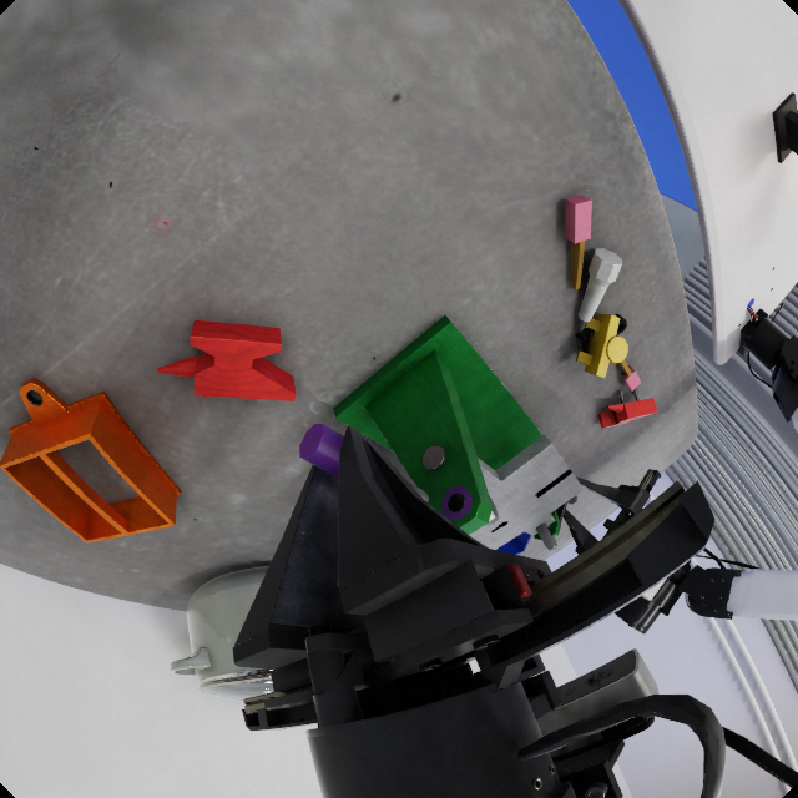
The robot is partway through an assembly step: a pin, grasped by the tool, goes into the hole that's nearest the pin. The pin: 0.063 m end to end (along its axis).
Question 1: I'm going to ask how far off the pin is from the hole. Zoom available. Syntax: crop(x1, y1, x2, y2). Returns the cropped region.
crop(370, 450, 500, 580)
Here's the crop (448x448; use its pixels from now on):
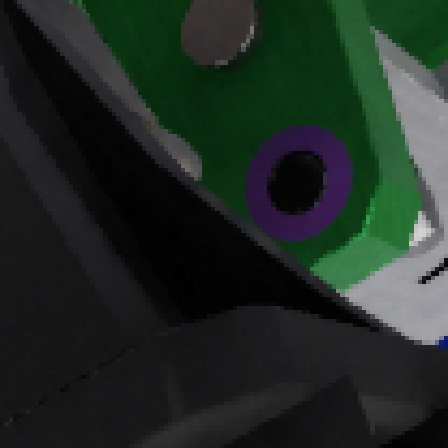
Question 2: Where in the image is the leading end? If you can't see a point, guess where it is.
[185, 175]
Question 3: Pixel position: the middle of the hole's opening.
[297, 182]
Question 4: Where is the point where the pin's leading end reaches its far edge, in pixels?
[170, 167]
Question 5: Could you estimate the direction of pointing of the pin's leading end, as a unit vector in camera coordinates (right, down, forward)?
[0.68, 0.49, 0.55]
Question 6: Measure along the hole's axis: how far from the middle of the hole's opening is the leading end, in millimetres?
29.6 mm
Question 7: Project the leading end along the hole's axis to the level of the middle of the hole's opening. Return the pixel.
[296, 221]
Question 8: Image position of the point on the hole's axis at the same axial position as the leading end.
[188, 130]
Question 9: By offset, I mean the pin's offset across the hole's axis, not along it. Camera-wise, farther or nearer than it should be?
Nearer
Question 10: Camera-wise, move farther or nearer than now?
Farther
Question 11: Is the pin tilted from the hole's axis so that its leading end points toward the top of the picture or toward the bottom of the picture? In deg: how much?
Hard to tell from this view: somewhere between 5° up and 31° down. I'd look again from closer, or from another side.
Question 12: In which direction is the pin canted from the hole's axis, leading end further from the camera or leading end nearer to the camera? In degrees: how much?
Can't tell exactly from this view: somewhere between 14° nearer and 22° further. A closer look or another angle would help.
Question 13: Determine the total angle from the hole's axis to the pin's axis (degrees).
9
